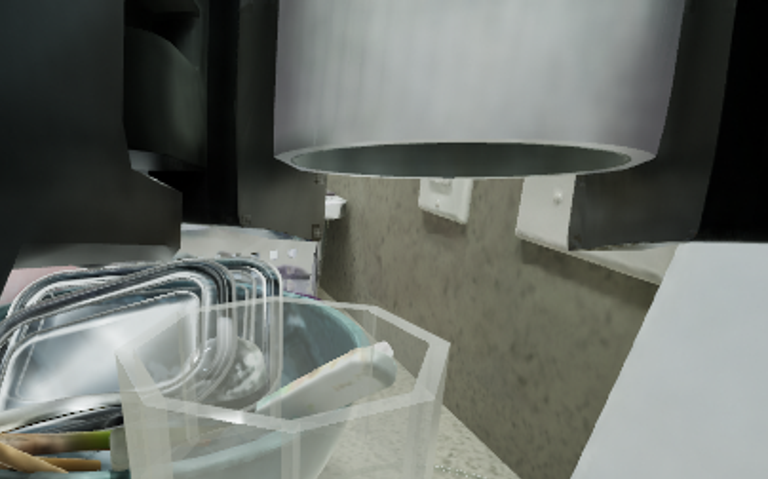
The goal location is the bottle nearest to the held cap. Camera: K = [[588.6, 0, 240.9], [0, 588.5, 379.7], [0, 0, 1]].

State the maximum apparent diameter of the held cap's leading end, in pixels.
384
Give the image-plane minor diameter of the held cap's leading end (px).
41
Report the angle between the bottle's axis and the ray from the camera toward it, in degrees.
67
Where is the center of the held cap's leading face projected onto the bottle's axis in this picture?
(282, 191)
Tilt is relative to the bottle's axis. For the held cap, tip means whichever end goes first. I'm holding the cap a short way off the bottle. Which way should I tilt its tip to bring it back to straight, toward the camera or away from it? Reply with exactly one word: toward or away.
away
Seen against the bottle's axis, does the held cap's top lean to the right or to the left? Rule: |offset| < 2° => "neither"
neither
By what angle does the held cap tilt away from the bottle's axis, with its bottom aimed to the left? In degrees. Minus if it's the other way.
1
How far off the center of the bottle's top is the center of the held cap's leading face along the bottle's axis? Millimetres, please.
11.2 mm
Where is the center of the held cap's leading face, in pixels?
(446, 164)
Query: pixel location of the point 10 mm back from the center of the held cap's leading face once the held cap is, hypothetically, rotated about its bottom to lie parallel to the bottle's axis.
(462, 30)
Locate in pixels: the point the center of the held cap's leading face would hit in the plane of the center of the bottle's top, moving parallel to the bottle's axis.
(432, 290)
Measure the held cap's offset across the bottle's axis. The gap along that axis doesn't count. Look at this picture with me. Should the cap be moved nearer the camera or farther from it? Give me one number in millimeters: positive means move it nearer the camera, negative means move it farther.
+15.8 mm
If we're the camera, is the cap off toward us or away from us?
away from us
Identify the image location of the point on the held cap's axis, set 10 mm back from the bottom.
(461, 35)
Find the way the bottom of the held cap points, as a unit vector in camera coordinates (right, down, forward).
[-0.03, 0.97, 0.25]
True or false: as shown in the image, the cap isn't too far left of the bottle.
True
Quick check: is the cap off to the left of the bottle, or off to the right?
It's off to the right.
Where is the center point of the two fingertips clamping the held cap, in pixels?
(447, 158)
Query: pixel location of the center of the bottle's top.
(281, 346)
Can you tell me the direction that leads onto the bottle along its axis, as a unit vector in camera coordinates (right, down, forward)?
[0.03, 0.90, 0.43]
